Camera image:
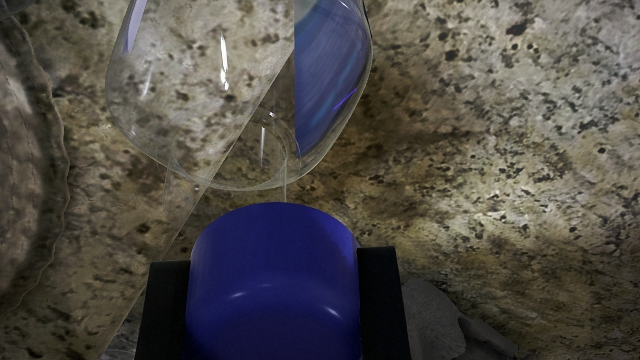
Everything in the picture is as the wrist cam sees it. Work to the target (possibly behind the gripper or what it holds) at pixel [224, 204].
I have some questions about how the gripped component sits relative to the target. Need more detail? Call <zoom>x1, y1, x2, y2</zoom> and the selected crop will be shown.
<zoom>140, 0, 500, 360</zoom>
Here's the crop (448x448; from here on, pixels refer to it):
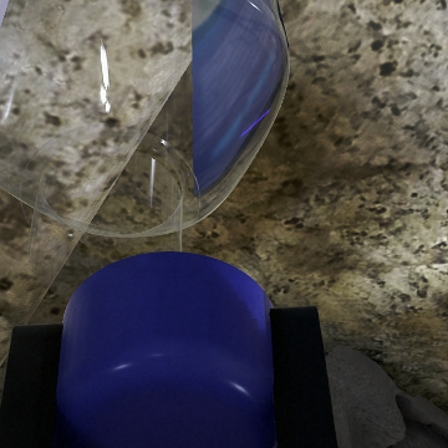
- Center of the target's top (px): (105, 254)
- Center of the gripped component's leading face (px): (170, 330)
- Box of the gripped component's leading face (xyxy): [63, 249, 277, 399]
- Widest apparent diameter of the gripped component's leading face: 214 px
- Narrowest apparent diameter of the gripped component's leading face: 150 px
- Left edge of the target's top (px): (26, 249)
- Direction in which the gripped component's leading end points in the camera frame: [-0.03, -0.63, 0.77]
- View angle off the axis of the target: 42°
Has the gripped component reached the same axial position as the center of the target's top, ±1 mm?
No
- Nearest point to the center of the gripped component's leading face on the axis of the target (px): (95, 348)
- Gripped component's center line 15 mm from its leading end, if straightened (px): (168, 411)
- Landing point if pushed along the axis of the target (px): (172, 237)
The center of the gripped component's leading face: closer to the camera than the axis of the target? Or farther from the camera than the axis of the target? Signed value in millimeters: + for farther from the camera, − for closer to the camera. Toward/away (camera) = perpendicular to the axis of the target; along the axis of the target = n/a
-5
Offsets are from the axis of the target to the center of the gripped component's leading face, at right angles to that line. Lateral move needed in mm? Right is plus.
-11 mm
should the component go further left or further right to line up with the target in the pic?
further left
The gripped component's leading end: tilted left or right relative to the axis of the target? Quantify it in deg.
0°
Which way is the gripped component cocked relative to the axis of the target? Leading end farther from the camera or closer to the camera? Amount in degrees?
1° farther
